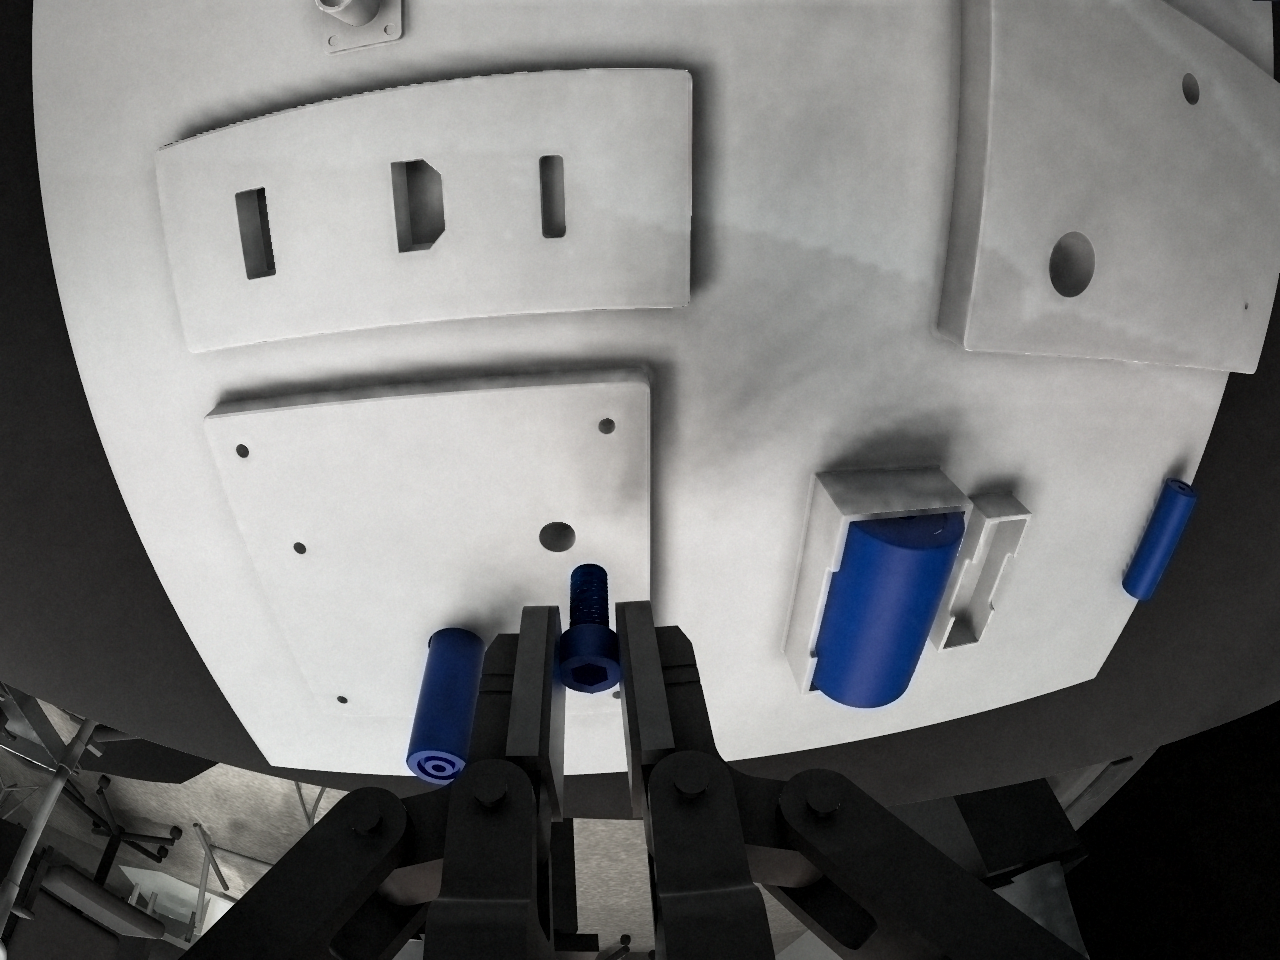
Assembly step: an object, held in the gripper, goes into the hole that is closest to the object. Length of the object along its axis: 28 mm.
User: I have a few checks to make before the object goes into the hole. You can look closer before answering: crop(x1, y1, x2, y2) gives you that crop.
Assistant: crop(440, 480, 690, 730)
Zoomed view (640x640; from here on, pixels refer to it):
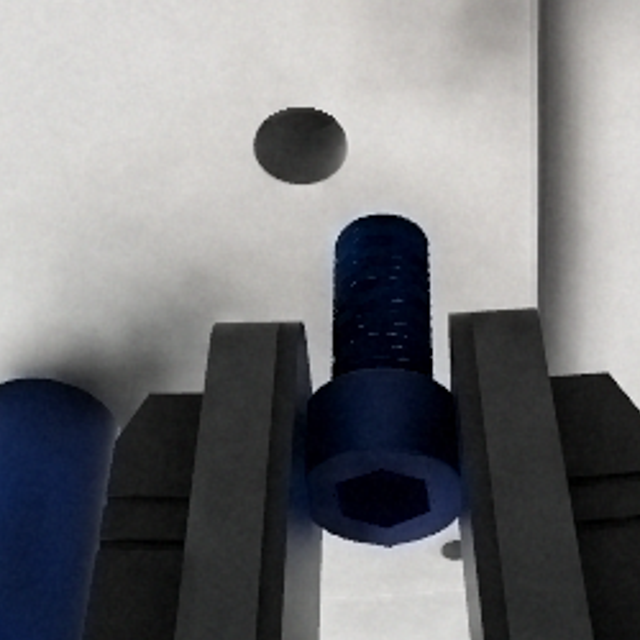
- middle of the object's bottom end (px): (381, 243)
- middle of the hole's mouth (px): (301, 147)
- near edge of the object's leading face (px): (381, 208)
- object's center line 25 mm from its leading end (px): (383, 467)
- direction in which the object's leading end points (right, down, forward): [-0.07, -0.57, 0.82]
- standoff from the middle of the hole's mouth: 15 mm
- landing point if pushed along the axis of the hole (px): (377, 145)

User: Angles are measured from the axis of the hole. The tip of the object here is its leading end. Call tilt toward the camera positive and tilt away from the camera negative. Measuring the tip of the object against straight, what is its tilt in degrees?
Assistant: +5°

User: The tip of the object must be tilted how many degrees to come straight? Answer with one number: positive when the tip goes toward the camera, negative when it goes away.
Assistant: -5°

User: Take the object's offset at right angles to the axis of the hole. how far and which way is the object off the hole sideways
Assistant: 7 mm right

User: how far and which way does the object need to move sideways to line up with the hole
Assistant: 7 mm left

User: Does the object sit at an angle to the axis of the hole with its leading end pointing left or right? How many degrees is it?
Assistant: right, 1 deg
